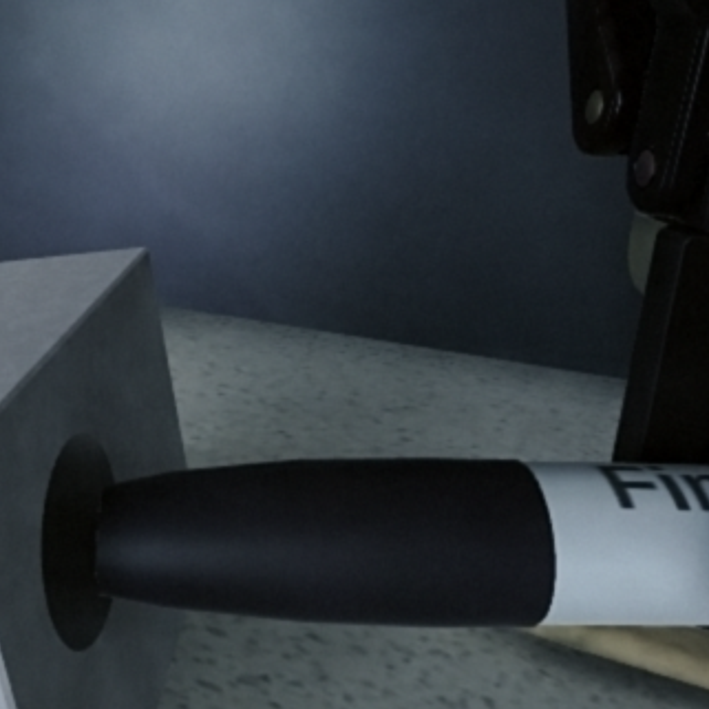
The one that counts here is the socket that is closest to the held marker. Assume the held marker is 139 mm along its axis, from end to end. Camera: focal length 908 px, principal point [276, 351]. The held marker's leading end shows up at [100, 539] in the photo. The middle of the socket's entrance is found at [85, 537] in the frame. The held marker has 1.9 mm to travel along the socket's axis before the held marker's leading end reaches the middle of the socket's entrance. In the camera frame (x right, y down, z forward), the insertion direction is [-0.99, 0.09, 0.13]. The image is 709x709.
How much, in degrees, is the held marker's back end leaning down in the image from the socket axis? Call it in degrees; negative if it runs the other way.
+4
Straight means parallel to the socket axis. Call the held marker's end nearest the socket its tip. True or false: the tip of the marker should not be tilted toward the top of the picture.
True
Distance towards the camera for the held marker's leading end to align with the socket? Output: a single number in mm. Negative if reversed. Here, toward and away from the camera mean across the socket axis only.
-0.3
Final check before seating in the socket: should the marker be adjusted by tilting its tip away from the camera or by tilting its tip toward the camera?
It should be adjusted by tilting its tip 14° away from the camera.
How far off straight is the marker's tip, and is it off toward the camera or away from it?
14°, toward the camera
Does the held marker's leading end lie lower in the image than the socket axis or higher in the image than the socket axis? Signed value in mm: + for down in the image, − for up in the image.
+0.3
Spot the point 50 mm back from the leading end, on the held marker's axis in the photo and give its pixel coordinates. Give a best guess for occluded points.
[510, 540]
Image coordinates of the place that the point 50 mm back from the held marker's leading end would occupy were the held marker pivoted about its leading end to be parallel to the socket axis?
[534, 511]
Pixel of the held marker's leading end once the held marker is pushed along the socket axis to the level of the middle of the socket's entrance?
[84, 540]
